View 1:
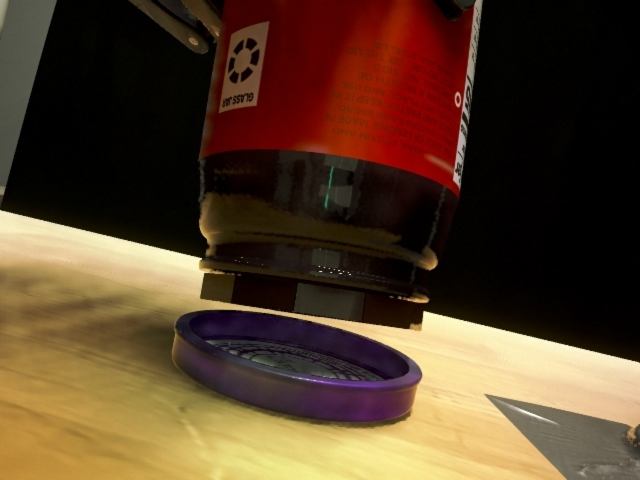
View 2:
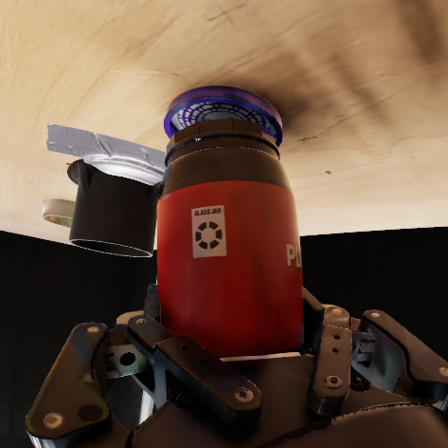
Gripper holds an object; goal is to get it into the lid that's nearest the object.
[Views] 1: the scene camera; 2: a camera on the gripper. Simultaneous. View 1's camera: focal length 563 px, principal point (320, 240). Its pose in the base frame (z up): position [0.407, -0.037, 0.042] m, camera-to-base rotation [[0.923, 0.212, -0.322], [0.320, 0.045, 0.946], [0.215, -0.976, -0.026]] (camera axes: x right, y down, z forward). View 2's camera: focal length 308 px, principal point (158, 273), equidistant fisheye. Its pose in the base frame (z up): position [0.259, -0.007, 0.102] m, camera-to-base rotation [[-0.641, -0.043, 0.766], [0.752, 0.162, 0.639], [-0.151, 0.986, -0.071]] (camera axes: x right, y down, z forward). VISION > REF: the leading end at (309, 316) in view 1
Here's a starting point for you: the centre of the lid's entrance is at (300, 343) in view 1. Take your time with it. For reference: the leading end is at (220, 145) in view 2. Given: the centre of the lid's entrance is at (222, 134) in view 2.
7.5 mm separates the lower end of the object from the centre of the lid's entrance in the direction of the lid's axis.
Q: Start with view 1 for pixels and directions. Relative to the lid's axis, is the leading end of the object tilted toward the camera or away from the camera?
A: Toward
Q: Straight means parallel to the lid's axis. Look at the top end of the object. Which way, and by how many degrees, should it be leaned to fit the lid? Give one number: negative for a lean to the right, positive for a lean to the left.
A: -4°
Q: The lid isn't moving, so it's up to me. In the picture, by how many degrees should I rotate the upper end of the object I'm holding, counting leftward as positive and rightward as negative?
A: -4°
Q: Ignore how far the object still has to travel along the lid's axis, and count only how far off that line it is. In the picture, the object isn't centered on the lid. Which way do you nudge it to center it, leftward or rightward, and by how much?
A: Leftward, 0.8 mm
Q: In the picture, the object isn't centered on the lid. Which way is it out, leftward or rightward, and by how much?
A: Rightward, 0.8 mm
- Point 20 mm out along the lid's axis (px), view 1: (316, 270)
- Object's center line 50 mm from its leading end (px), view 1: (334, 138)
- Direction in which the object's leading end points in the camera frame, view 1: [-0.14, 0.98, -0.12]
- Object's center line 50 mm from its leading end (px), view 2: (227, 234)
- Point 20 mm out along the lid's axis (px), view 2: (219, 165)
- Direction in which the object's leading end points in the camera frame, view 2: [-0.02, -1.00, 0.09]
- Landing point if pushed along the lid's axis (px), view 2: (221, 134)
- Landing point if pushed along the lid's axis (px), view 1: (303, 343)
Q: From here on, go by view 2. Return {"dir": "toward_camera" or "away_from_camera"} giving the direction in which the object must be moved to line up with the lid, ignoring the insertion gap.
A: {"dir": "toward_camera"}
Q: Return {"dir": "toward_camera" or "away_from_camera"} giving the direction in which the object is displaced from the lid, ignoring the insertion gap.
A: {"dir": "away_from_camera"}
